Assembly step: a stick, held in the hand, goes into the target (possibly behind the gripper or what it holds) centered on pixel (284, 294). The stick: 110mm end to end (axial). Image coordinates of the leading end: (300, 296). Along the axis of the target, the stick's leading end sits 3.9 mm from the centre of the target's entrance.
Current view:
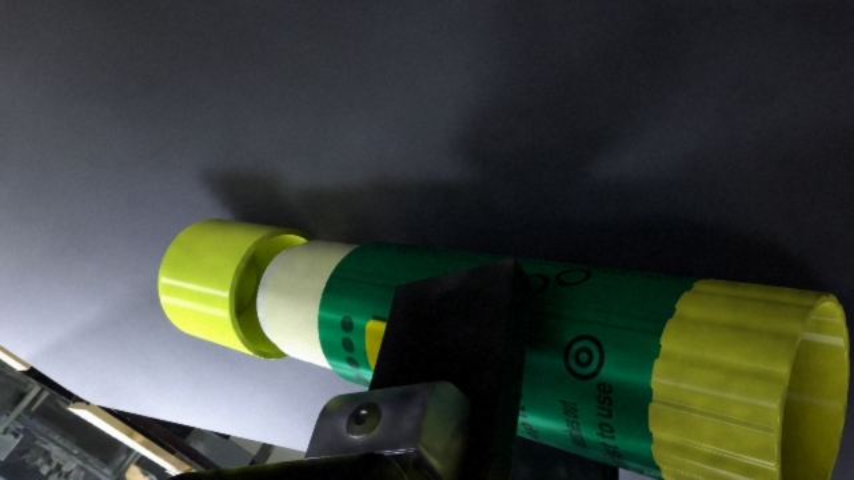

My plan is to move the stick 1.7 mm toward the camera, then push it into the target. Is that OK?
Not yet. Tilt the stick's tail end 4.5° away from the camera, pivoting on its leading end. Then make that move, and push it straight in.
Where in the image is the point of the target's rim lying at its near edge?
(236, 283)
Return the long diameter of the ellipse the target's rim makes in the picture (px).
120
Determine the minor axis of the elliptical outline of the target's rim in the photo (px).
91
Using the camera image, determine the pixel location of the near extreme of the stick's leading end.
(256, 286)
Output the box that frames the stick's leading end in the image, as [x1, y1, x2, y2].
[254, 243, 342, 350]
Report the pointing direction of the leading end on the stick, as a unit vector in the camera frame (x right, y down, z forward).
[-0.73, -0.08, 0.68]
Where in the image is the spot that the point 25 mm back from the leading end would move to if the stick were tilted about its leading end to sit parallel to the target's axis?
(380, 314)
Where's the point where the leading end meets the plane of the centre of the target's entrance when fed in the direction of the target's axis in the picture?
(289, 294)
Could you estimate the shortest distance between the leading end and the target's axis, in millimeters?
1.7
